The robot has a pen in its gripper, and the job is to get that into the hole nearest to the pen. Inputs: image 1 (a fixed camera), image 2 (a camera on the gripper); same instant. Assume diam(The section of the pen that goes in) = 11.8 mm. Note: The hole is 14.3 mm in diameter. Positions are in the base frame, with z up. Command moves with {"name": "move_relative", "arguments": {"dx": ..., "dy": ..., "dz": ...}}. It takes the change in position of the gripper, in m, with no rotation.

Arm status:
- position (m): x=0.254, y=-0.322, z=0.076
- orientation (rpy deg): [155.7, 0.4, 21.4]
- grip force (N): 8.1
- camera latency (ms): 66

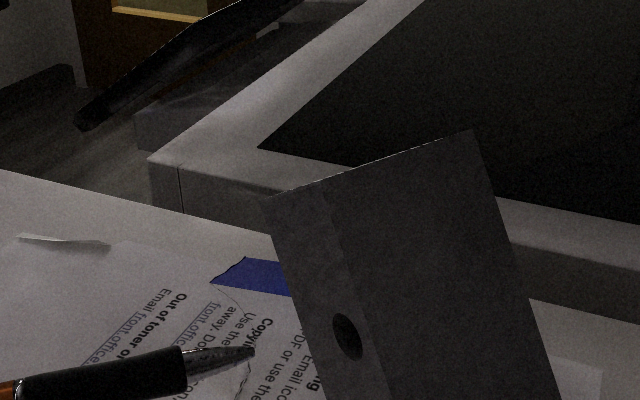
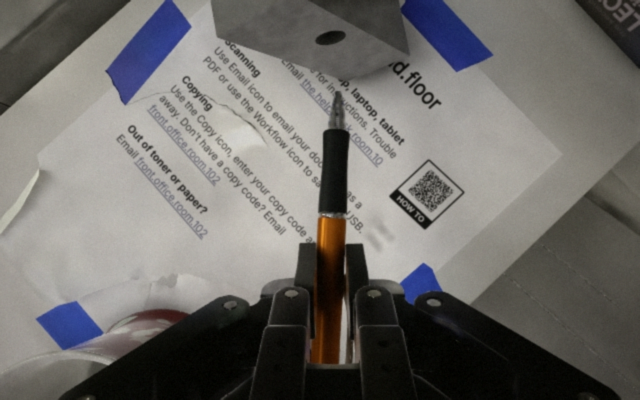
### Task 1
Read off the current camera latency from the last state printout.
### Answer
66 ms
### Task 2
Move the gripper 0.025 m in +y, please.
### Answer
{"name": "move_relative", "arguments": {"dx": 0.000, "dy": 0.025, "dz": 0.000}}
